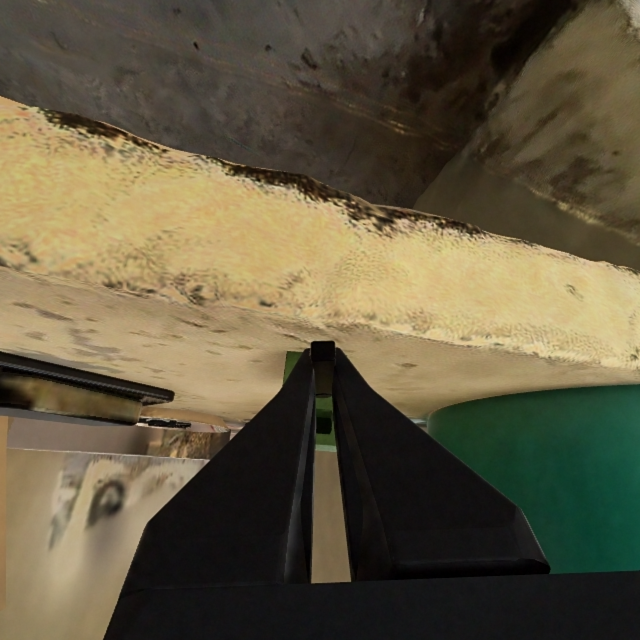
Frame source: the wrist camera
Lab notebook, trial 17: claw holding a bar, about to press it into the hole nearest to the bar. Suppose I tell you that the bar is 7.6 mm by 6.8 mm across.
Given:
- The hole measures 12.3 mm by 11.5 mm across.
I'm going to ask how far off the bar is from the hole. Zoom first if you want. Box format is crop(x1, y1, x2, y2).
crop(260, 350, 370, 460)
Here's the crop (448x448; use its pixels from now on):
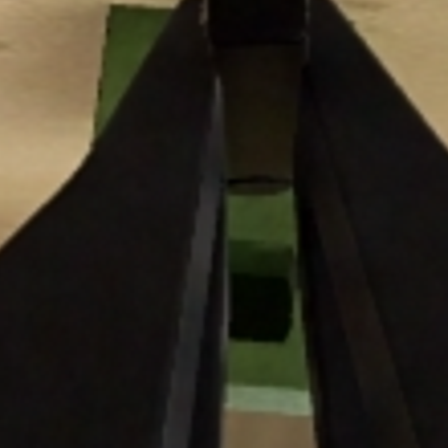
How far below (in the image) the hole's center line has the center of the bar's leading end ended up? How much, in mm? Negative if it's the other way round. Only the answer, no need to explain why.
-7.7
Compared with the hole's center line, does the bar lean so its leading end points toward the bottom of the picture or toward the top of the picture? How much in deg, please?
1° down
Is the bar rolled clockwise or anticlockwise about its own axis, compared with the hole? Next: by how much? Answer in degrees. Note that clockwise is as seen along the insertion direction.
6° anticlockwise
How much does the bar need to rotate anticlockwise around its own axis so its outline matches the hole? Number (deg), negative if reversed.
-6
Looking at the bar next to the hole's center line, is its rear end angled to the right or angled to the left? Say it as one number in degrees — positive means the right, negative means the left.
0
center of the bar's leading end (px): [261, 162]
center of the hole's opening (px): [243, 289]
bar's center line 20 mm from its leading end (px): [259, 107]
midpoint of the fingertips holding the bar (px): [255, 45]
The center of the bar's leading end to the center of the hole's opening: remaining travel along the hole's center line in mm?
Unclear from nearly end-on: roughly 26 to 44 mm. A look from the side would settle it.
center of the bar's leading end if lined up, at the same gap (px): [238, 242]
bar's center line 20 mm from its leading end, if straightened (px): [261, 109]
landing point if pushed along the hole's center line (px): [262, 223]
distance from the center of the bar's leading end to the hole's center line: 8.0 mm
